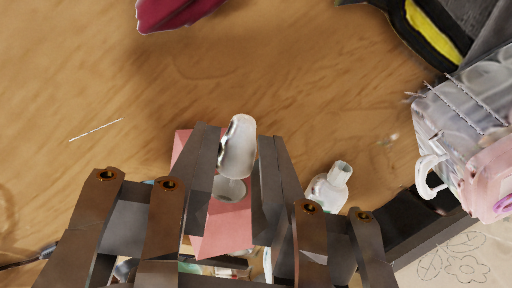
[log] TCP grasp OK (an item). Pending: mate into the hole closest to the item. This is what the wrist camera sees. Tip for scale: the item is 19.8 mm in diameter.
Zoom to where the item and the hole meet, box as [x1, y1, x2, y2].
[140, 110, 290, 260]
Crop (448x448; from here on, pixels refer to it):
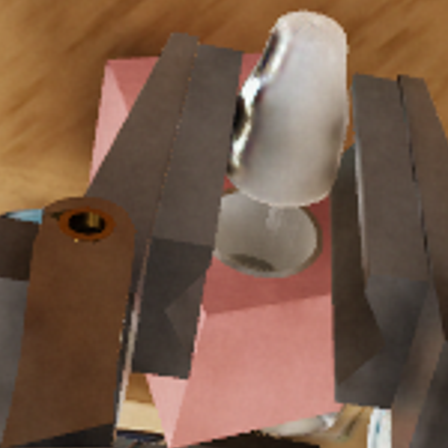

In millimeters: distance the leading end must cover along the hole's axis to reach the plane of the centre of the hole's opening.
16.5 mm

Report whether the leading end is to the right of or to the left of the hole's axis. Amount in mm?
0.1 mm left

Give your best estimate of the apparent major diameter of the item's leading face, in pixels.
113

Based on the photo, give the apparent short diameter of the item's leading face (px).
65

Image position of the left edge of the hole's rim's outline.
(207, 214)

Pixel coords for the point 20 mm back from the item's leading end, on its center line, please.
(302, 79)

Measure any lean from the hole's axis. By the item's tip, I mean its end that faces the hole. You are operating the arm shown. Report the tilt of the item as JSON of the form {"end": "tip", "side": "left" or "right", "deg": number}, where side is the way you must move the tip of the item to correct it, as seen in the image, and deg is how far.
{"end": "tip", "side": "left", "deg": 2}

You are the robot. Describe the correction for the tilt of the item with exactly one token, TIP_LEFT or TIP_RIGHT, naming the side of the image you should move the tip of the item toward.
TIP_LEFT

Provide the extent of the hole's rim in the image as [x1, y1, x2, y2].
[205, 190, 316, 271]

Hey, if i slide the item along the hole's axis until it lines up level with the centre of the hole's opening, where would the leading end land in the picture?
(257, 242)

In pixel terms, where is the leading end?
(277, 176)

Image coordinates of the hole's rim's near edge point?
(249, 269)

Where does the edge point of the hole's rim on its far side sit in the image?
(272, 193)

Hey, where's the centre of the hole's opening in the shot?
(261, 229)

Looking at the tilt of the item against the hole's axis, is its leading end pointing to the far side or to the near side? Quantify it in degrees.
6 degrees to the near side

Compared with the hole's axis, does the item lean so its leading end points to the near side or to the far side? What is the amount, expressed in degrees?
6 degrees to the near side

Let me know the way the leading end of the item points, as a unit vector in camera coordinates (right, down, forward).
[-0.24, 0.83, 0.50]

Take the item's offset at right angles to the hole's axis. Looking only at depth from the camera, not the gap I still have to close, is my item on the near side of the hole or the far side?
It's on the near side.
